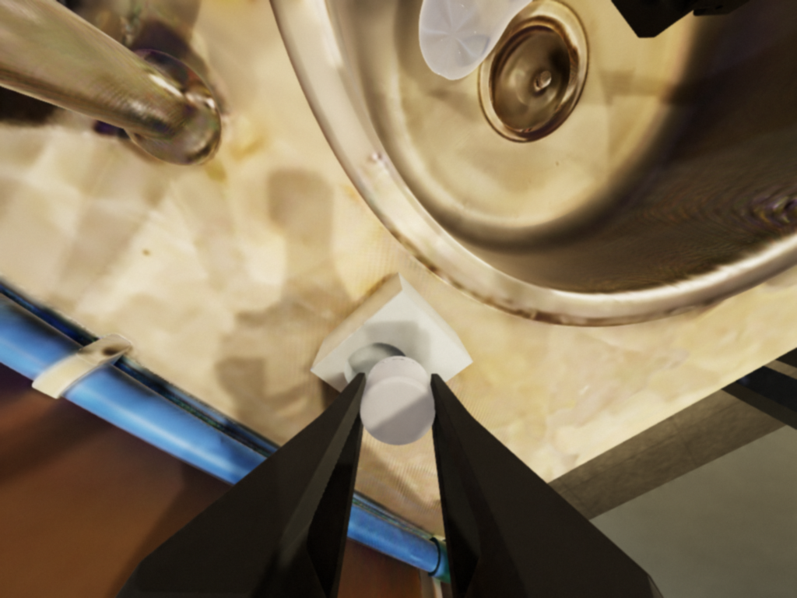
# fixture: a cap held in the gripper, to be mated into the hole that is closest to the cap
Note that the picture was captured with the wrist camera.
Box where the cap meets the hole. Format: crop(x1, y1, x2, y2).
crop(310, 290, 480, 460)
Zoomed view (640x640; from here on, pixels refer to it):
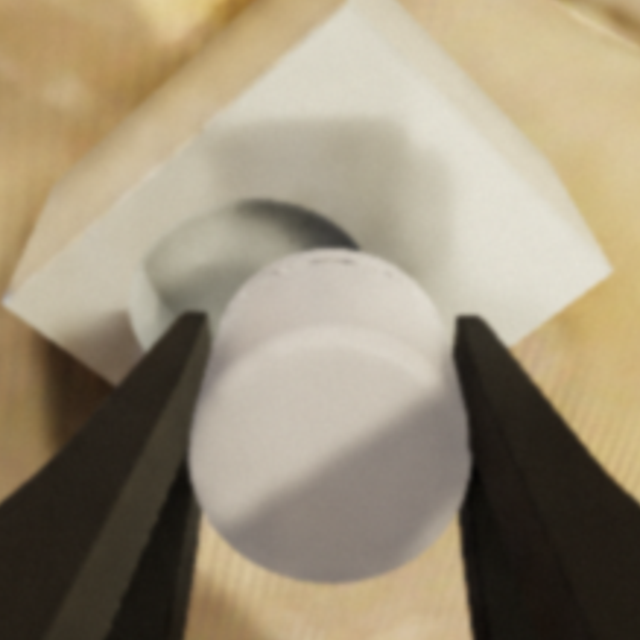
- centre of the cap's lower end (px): (331, 357)
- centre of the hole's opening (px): (253, 304)
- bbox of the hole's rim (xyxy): [128, 199, 375, 400]
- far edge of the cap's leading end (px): (331, 462)
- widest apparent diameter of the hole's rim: 247 px
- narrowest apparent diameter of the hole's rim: 200 px
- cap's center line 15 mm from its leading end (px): (330, 427)
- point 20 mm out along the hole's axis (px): (250, 412)
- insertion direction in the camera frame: [-0.07, -0.37, 0.93]
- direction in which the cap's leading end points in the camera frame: [0.01, -0.17, 0.99]
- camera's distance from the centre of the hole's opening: 13.1 cm
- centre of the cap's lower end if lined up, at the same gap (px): (251, 364)
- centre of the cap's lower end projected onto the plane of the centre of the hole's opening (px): (326, 299)
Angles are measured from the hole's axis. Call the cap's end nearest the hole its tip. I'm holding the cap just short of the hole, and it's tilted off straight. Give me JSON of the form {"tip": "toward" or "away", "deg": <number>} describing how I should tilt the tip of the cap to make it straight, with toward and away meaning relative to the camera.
{"tip": "toward", "deg": 12}
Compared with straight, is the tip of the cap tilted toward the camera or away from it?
The tip is tilted 12° away from the camera.
